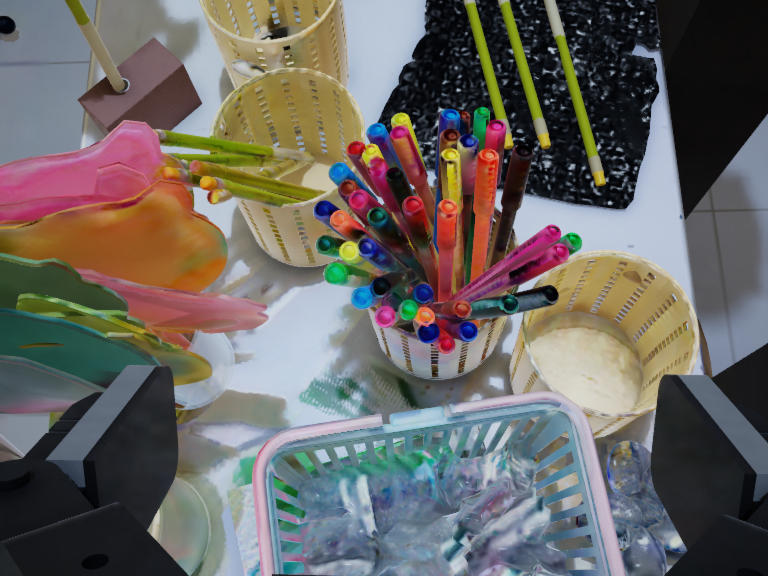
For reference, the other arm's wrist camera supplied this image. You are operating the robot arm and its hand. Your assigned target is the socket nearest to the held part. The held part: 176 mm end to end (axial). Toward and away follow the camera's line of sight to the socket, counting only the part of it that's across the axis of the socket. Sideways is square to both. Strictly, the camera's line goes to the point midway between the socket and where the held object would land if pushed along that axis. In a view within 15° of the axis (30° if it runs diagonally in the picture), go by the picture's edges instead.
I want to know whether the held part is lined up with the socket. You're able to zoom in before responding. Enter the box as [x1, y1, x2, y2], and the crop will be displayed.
[60, 40, 160, 140]
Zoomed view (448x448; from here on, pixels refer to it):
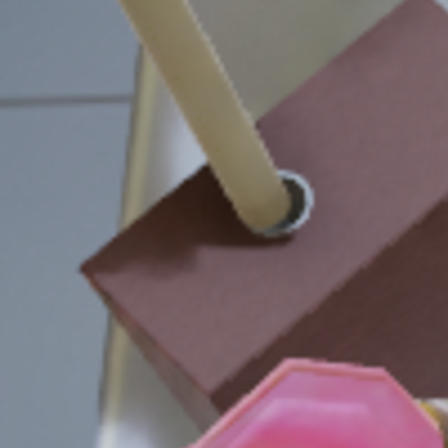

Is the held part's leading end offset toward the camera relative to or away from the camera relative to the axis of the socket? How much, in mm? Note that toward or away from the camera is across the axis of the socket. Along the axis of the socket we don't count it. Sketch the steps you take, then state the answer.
Leading end at [267, 212], socket at [275, 203]
Gap along the axis ≈ 3.1 mm
Pushed straight in, it lands at [275, 224]
Its miss has a component of 17.6 px toward the camera
Scale that way ≈ 6.07 px/mm
Offset = 17.6 / 6.07 = 2.9 mm
So: 2.9 mm toward

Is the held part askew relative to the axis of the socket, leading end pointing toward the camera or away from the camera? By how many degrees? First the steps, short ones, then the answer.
Leading end at [267, 212]
30 mm back along its center line: [193, 75]
If it were straight, that would be at [189, 89]
The difference has a component of 10.5 px away from the camera
At about 6.37 px/mm, that's 10.5 / 6.37 = 1.6 mm
Its rear end leans asin(1.6 / 30) = 3° that way, so its leading end points toward the camera
So: 3 degrees toward

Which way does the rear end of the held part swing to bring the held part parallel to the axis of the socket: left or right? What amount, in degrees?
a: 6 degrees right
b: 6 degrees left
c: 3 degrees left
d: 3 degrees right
c

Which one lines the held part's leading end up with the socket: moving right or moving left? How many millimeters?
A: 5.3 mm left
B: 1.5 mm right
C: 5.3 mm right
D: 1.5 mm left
B

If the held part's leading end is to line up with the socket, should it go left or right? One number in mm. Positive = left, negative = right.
-1.5

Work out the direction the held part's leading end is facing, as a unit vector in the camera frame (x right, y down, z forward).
[0.03, 0.38, 0.93]

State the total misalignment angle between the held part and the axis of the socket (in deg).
4
